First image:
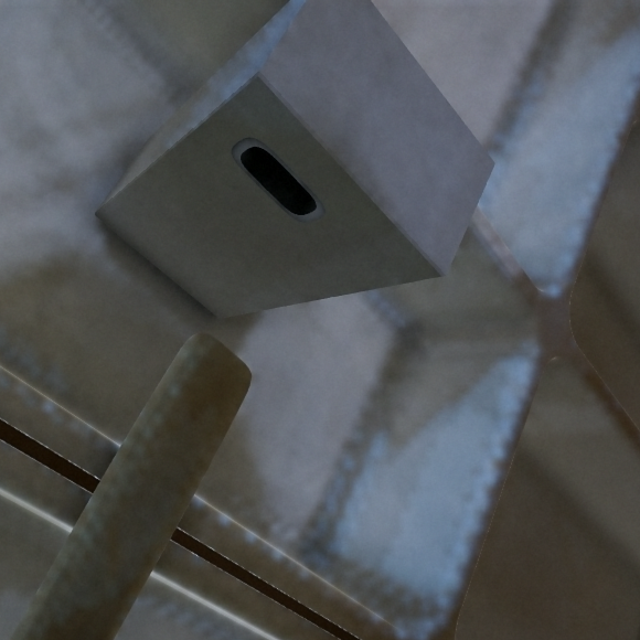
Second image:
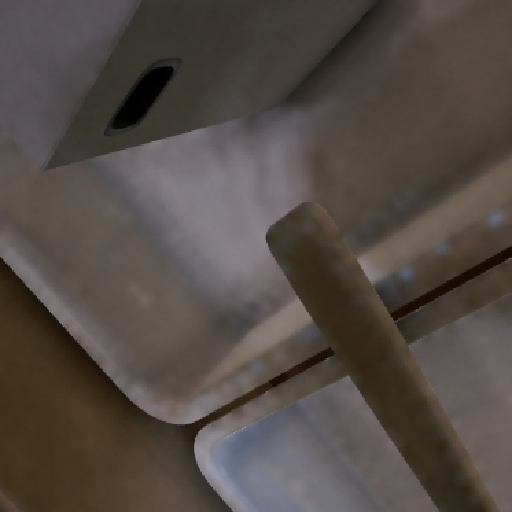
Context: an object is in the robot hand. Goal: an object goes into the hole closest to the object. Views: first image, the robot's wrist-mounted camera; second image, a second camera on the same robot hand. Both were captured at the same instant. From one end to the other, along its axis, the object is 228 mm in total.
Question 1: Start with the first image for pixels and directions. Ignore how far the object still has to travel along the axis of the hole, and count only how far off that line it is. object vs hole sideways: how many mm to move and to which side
7.0 mm, left
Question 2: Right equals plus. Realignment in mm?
-7.0 mm
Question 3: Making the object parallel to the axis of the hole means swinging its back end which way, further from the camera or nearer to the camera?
further
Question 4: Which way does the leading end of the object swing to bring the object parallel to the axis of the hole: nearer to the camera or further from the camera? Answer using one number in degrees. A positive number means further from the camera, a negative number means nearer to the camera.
-5
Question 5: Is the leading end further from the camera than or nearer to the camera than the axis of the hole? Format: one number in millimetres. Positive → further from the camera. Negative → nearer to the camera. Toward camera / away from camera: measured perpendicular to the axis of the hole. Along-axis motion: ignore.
+6.0
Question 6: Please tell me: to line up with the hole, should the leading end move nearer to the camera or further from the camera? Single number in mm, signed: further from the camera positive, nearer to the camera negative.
-6.0
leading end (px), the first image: [226, 349]
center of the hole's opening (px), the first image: [278, 182]
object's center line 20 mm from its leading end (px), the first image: [171, 445]
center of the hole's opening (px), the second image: [142, 99]
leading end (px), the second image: [286, 214]
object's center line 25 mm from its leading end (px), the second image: [356, 327]
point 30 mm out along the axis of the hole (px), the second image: [247, 236]
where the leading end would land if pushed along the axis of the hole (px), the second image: [175, 64]
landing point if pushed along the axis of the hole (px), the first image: [300, 217]
